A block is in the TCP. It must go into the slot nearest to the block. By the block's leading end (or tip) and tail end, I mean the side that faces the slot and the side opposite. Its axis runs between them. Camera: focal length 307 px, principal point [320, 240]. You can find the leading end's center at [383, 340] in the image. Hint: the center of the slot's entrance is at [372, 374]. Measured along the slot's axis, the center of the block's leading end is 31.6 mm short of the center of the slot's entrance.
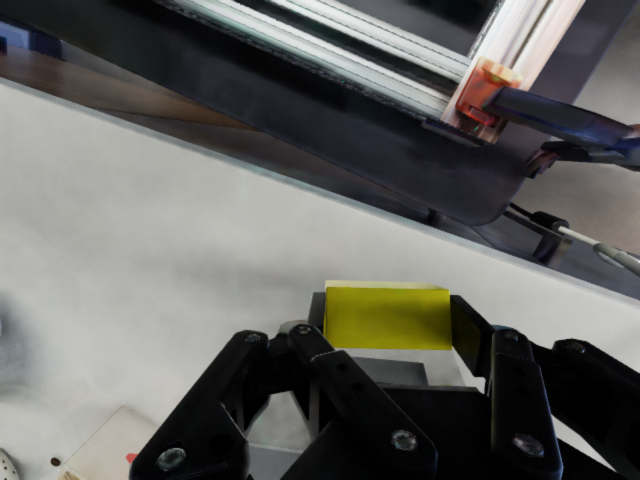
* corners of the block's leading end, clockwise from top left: [324, 331], [432, 334], [453, 351], [324, 348]
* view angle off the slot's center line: 50.4 deg
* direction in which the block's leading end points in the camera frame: [-0.02, 1.00, -0.02]
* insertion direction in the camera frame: [0.03, 0.96, 0.28]
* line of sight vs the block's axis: 73.4 deg
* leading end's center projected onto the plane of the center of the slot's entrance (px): [381, 390]
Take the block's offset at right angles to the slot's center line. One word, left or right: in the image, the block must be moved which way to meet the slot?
left
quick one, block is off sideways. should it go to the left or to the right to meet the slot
to the left
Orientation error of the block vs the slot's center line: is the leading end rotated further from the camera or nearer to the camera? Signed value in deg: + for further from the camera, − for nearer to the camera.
-17.4
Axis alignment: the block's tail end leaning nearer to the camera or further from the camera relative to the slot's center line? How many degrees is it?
17.4 deg further
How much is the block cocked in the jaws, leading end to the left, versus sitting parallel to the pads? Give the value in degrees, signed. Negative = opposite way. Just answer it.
0.3
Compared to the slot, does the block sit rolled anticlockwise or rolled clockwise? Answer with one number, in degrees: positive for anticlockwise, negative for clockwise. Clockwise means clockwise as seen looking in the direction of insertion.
9.2
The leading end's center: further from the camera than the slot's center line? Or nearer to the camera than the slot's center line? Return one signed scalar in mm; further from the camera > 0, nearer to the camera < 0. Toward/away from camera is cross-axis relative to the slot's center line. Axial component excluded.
-11.4
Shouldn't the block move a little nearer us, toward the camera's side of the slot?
No
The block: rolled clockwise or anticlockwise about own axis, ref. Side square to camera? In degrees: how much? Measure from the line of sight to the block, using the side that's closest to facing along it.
10.7 deg anticlockwise
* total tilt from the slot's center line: 17.4 deg
